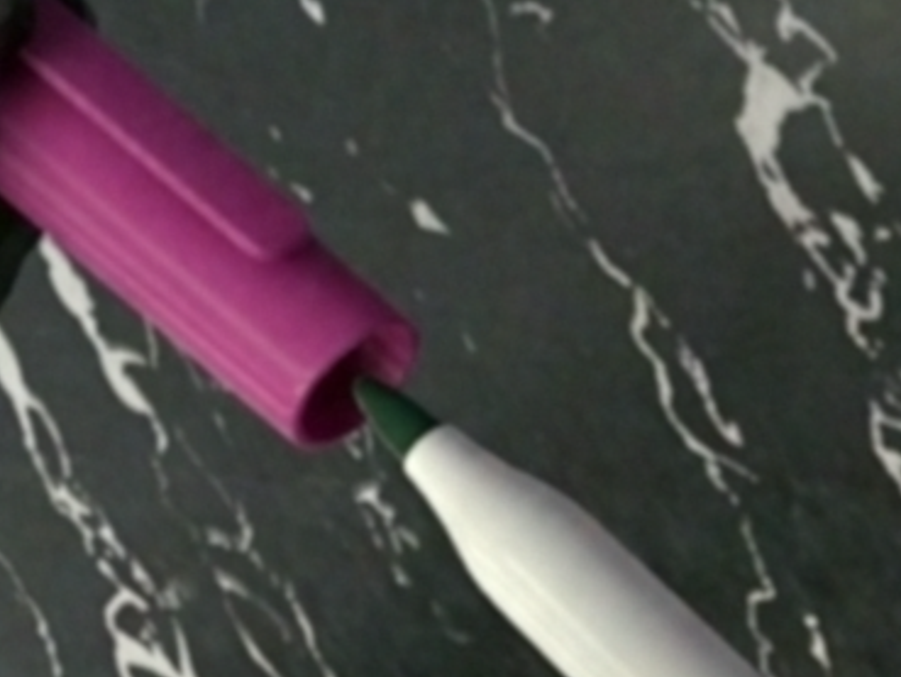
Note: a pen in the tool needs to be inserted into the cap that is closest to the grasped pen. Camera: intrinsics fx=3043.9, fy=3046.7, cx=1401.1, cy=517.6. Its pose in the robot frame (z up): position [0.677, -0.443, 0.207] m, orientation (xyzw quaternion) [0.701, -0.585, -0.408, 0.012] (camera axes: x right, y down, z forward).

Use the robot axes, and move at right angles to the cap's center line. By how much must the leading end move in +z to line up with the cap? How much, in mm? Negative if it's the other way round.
0
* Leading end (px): (358, 379)
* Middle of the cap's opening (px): (357, 385)
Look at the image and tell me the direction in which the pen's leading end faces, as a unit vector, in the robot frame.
[0.45, 0.89, -0.04]
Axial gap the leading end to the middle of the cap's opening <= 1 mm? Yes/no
Yes
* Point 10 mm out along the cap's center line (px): (467, 480)
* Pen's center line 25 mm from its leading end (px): (622, 636)
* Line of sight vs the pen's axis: 65°
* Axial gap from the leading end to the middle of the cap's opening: 0 mm
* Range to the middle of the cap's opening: 21.0 cm
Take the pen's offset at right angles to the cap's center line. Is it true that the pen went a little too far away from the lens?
No
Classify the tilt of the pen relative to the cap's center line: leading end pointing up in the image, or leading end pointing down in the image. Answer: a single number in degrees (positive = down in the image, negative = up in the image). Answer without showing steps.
-3
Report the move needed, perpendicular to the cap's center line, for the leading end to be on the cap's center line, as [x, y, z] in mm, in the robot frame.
[-0.9, 0.4, -0.2]
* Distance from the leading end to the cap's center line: 1 mm
